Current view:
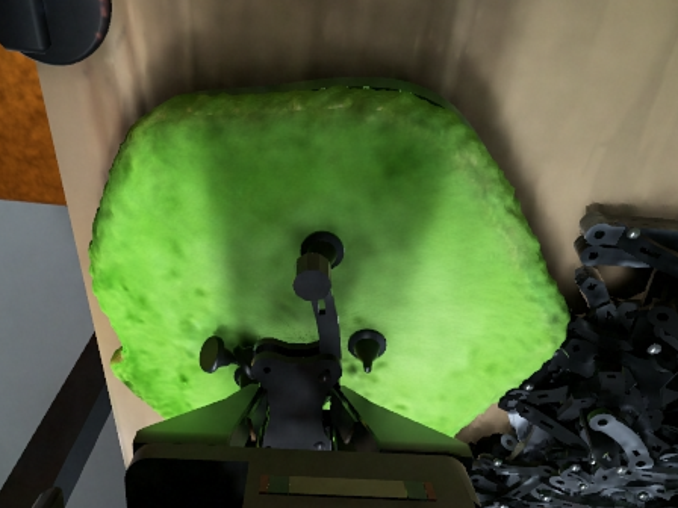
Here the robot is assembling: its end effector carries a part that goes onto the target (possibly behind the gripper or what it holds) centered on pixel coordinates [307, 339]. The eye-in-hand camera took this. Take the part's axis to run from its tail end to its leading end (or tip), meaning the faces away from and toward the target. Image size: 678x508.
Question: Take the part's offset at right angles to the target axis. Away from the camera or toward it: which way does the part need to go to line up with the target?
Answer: away
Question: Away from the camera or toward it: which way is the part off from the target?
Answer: toward
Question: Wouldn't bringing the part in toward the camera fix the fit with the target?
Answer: No
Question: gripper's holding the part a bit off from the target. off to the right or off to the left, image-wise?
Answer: to the left
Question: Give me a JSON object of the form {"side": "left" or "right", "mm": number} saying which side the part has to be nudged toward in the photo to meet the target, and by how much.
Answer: {"side": "right", "mm": 1.5}
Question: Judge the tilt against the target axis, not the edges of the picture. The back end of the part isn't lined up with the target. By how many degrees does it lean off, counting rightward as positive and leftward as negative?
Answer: +4°
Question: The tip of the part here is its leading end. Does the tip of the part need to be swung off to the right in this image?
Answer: Yes.
